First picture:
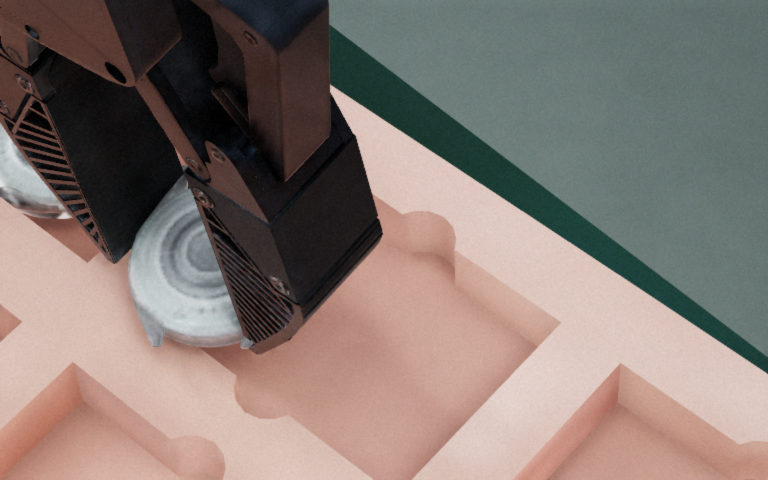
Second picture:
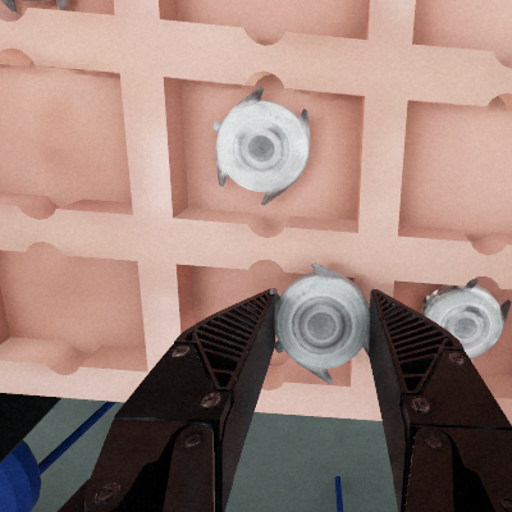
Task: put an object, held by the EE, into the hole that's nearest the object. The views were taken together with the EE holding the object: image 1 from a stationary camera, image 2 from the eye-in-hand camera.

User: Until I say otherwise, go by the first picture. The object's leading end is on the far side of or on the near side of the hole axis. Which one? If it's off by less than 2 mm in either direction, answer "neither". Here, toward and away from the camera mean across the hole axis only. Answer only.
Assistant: Far side
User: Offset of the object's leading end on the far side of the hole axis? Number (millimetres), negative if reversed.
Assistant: 10.9
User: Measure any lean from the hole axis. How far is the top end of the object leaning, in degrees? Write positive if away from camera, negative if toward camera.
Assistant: -7°
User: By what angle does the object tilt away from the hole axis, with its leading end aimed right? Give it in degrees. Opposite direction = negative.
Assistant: 7
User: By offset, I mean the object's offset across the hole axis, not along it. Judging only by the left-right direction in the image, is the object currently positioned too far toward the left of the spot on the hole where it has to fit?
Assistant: Yes
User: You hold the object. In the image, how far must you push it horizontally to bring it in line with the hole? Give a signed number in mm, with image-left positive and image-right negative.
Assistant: -28.0 mm
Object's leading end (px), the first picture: [221, 271]
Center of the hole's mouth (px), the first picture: [347, 311]
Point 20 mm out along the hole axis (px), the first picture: [341, 259]
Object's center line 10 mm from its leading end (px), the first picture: [212, 250]
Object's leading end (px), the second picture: [322, 315]
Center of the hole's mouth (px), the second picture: [267, 327]
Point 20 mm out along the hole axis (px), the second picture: [258, 357]
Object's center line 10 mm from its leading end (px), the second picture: [321, 325]
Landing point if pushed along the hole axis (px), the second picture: [323, 304]
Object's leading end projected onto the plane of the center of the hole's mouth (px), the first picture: [225, 292]
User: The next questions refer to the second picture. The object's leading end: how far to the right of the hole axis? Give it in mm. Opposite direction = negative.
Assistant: 24.2
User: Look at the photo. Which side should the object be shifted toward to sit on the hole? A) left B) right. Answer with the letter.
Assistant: A
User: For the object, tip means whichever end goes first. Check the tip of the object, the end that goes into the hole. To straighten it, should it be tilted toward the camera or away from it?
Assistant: Toward the camera
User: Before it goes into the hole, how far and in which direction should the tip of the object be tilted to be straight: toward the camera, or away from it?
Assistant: 10° toward the camera
